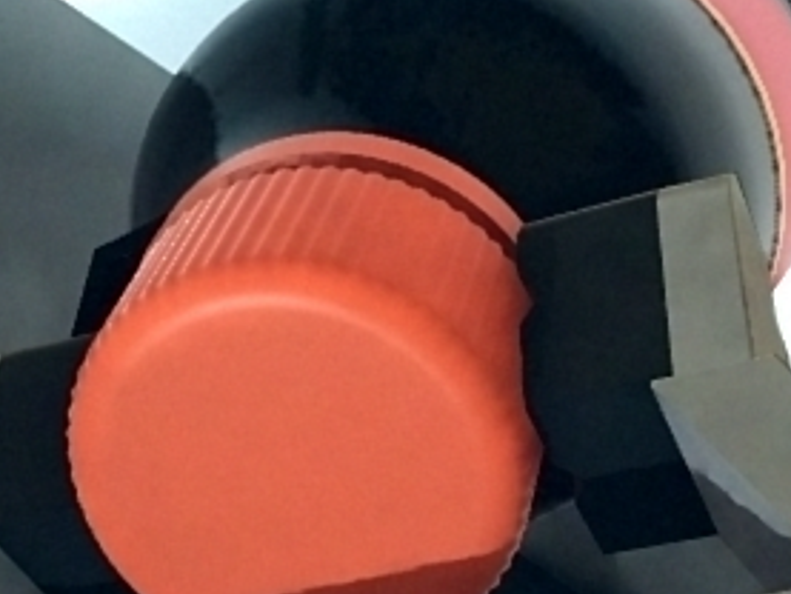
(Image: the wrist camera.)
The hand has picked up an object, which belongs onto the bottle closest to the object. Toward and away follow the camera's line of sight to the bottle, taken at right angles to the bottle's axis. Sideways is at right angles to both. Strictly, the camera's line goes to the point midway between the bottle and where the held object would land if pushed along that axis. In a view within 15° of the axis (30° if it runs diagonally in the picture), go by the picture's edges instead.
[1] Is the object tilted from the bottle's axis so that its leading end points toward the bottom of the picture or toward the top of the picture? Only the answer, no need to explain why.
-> up
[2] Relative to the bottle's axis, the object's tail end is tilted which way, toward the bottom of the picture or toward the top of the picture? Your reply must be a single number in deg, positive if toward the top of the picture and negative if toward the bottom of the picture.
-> -15
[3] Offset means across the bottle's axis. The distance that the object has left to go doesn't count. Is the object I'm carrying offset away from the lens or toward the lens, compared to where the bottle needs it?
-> It's offset toward the lens.
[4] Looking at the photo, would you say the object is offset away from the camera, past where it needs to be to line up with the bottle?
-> No
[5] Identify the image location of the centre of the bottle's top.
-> (214, 364)
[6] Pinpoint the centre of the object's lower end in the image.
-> (352, 333)
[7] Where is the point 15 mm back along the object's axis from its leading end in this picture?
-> (310, 434)
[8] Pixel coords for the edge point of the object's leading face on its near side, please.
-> (528, 226)
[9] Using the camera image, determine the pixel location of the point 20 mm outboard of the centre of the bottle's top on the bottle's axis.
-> (97, 433)
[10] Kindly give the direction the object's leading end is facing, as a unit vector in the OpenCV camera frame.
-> [0.15, -0.46, 0.88]
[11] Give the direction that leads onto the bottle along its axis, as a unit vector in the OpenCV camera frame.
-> [0.29, -0.24, 0.93]
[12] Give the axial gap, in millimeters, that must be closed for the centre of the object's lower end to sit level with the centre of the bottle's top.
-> 5 mm
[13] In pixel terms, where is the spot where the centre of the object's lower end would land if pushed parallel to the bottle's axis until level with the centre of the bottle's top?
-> (374, 318)
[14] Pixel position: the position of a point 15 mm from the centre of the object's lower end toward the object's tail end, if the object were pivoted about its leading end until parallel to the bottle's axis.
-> (276, 383)
